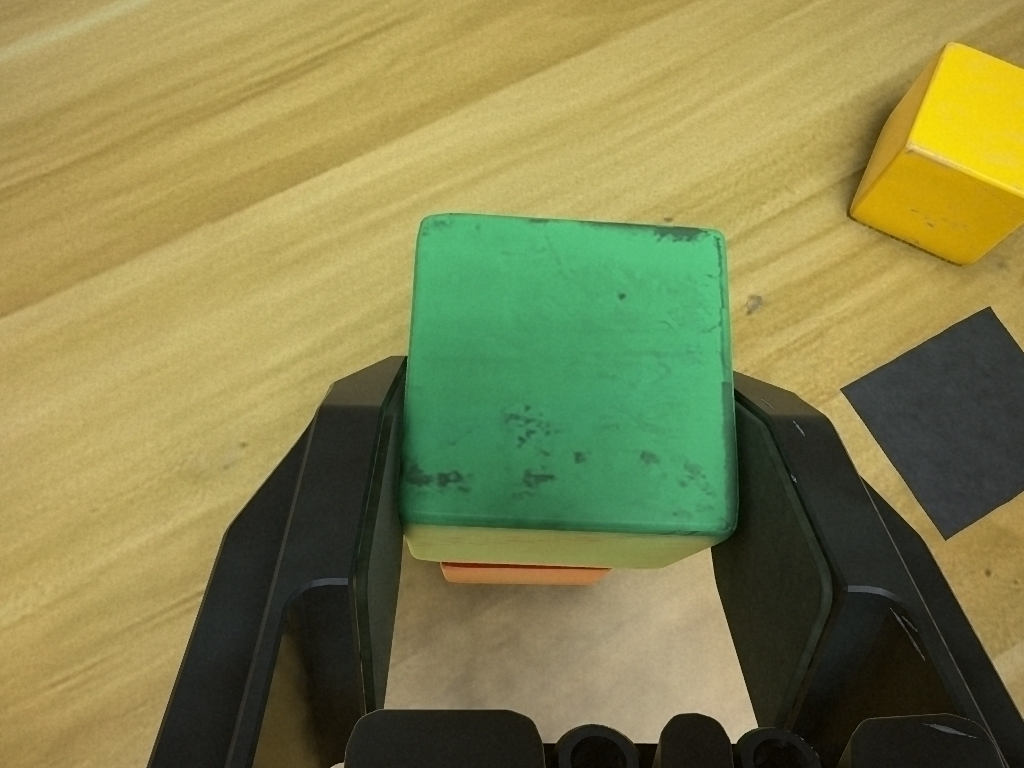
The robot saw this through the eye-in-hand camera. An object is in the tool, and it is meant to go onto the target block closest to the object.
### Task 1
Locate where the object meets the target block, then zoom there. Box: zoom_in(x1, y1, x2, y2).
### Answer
zoom_in(300, 220, 730, 650)
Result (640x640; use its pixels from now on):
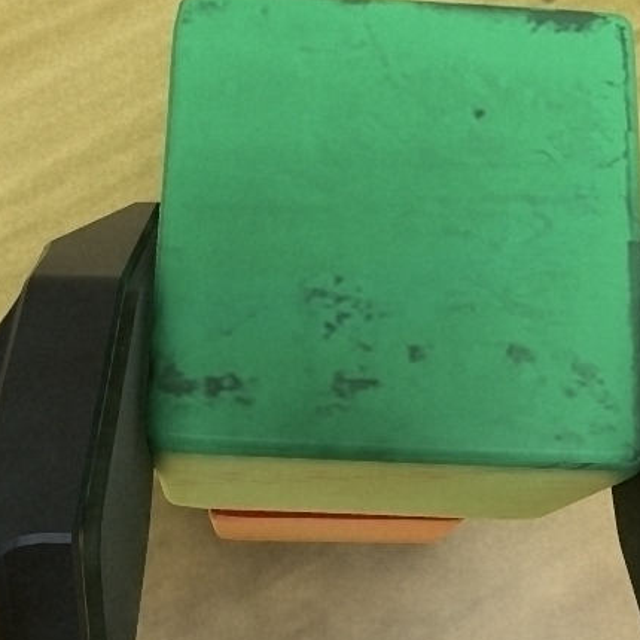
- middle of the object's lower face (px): [359, 331]
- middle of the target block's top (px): [341, 387]
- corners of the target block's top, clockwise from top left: [215, 261], [466, 267], [473, 520], [206, 516]
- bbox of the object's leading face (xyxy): [165, 153, 542, 522]
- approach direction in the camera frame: [-0.04, 0.31, 0.95]
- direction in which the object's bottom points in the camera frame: [-0.06, 0.30, 0.95]

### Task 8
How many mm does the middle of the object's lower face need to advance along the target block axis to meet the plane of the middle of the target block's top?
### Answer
Unclear when looking along the axis: about 47 to 69 mm. A side view would help.
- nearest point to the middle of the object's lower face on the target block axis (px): [373, 281]

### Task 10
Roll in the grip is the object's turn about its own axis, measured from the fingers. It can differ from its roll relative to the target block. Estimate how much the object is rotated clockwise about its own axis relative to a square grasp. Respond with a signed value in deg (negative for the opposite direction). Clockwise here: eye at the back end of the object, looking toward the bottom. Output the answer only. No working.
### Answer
1

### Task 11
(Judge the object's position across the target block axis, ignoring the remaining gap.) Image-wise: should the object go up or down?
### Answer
Up

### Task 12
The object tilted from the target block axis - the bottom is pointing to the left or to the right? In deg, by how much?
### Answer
left, 1°

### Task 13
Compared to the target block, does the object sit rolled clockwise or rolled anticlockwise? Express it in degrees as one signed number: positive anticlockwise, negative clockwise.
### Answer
-1
